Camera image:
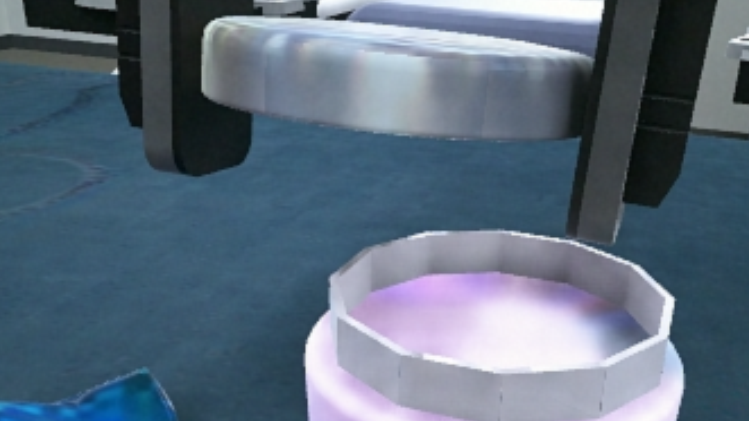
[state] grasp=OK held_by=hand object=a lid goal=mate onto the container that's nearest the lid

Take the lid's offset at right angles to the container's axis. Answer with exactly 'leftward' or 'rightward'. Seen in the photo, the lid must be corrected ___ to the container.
rightward
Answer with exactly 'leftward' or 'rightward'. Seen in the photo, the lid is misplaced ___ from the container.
leftward
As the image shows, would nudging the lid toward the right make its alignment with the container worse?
No
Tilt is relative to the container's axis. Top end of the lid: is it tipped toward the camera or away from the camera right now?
away
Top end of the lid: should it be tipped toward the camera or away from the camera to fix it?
toward
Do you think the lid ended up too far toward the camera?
No
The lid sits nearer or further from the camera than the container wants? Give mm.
Further, 10.9 mm.
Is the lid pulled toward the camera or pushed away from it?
pushed
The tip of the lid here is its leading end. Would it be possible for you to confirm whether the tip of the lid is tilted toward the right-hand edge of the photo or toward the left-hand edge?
It is tilted toward the left-hand edge.
